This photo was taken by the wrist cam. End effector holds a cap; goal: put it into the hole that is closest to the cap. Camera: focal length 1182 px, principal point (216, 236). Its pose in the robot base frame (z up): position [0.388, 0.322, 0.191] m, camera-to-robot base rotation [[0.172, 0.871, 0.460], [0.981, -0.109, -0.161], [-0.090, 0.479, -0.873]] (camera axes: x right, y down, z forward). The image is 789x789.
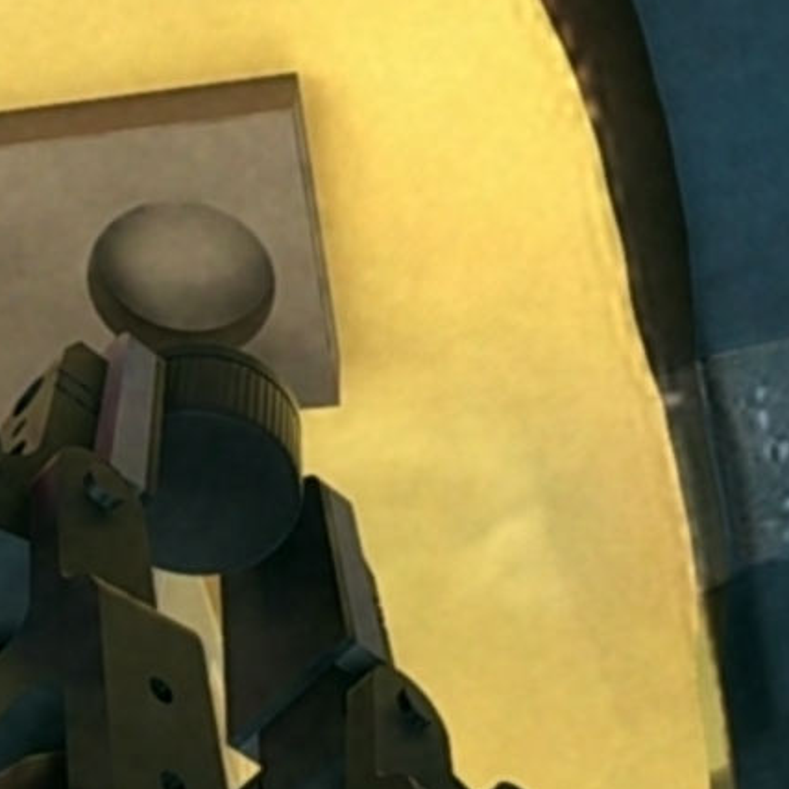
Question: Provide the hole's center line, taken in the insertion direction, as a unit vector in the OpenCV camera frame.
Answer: [0.09, -0.48, 0.87]
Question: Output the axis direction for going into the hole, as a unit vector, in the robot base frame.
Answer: [0.00, 0.00, -1.00]
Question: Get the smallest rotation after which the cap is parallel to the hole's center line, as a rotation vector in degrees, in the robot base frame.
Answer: [3, 2, 0]
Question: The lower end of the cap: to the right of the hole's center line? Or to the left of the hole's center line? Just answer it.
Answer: right
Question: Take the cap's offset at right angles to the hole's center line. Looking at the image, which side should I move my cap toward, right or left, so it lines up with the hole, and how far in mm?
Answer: Left, 7.7 mm
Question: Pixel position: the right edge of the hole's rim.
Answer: (273, 302)
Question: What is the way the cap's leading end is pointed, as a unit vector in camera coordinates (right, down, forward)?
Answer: [0.05, -0.44, 0.90]
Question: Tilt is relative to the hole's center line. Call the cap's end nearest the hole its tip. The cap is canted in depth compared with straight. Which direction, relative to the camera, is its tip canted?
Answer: Away from the camera
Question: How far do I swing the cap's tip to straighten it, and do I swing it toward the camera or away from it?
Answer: 3°, toward the camera
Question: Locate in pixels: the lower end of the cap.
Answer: (202, 426)
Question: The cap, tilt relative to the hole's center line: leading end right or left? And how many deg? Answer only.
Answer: 2° left
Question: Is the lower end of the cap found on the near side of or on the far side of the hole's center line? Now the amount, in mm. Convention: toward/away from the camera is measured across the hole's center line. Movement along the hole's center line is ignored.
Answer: 6.4 mm to the far side
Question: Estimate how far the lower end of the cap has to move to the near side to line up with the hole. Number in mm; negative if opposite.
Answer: +6.4
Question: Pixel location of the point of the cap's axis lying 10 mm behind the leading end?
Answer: (198, 466)
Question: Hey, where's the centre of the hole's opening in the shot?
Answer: (180, 284)
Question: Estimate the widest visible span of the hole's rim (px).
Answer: 189
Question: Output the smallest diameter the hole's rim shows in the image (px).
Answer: 160
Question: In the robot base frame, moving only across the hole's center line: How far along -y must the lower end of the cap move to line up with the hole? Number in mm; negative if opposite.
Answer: +5.2
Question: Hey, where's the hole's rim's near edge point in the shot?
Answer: (195, 201)
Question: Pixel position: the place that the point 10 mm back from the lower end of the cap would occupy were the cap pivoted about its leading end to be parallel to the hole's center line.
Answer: (195, 469)
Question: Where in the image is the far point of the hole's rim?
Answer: (166, 360)
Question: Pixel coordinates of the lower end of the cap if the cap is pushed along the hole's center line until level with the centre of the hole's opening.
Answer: (218, 323)
